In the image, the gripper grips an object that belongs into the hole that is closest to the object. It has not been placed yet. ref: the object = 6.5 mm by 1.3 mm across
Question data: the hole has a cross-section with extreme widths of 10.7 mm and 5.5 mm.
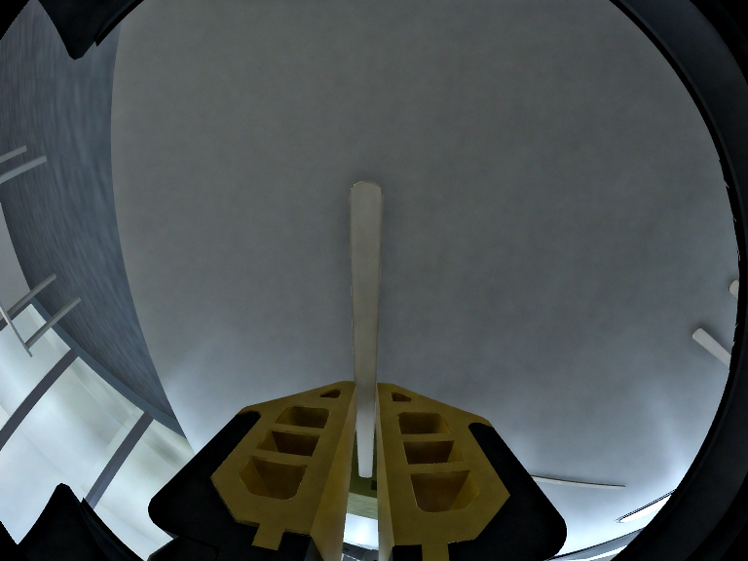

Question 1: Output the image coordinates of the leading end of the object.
x=365, y=476
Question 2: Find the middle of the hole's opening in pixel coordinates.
x=379, y=486
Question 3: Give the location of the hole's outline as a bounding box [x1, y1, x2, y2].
[368, 479, 390, 493]
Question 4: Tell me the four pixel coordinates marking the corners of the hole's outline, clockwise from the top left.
x=370, y=479, x=390, y=483, x=388, y=493, x=368, y=488
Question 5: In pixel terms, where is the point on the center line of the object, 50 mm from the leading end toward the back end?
x=365, y=432
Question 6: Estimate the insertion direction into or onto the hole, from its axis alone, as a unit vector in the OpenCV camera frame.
[-0.02, 0.84, 0.55]
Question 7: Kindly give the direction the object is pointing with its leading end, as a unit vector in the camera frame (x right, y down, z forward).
[-0.02, 0.83, 0.55]
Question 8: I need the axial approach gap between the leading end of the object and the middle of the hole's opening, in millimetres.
7 mm
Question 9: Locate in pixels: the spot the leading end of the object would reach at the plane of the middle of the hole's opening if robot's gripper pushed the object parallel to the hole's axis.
x=365, y=480
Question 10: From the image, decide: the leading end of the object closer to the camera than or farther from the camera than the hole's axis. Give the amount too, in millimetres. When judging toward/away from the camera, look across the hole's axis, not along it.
Farther, 3 mm
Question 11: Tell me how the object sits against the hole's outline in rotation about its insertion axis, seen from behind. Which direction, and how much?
Counterclockwise, 9 degrees
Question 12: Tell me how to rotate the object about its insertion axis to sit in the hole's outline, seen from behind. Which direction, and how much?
Clockwise, 9 degrees
